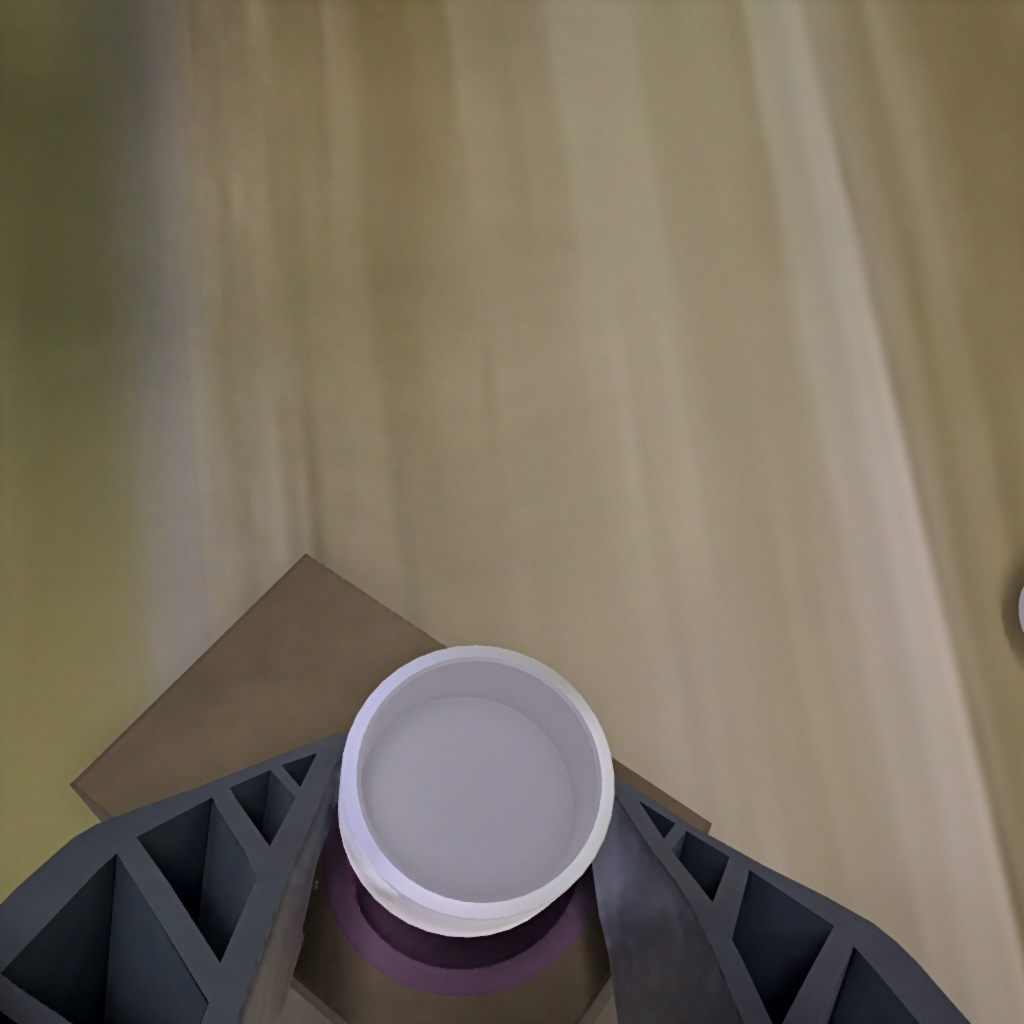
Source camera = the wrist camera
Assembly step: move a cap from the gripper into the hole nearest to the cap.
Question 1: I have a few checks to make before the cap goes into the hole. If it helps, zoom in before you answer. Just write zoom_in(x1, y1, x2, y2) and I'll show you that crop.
zoom_in(180, 484, 720, 1024)
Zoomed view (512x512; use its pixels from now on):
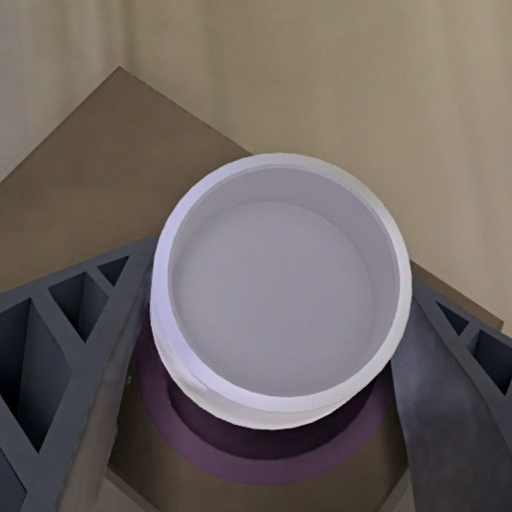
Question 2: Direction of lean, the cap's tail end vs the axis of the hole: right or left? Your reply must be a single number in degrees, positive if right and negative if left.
9
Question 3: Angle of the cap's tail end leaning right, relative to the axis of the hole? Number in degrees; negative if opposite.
9
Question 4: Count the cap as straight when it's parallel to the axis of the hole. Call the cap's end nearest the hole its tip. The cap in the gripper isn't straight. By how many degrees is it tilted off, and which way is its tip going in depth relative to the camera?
10°, tip away from the camera
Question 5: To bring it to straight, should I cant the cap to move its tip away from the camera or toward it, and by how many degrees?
Tip toward the camera, 10°
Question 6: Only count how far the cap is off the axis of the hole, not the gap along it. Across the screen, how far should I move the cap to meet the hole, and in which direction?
1 mm to the left
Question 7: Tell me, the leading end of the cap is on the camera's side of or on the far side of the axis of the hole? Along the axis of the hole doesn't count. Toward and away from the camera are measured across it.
Camera's side
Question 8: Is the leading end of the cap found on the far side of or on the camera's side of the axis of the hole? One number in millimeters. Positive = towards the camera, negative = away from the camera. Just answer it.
3
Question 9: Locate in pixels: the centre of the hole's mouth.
(269, 343)
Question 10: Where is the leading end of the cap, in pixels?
(269, 305)
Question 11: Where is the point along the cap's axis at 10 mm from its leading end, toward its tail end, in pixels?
(280, 284)
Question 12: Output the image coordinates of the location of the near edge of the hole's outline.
(286, 458)
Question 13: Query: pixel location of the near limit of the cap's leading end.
(284, 430)
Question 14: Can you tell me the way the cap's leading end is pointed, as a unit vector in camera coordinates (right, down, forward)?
[-0.16, 0.46, 0.88]
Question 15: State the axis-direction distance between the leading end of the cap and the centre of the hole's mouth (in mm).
21
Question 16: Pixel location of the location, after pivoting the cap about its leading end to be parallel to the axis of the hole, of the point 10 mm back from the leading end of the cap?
(264, 270)
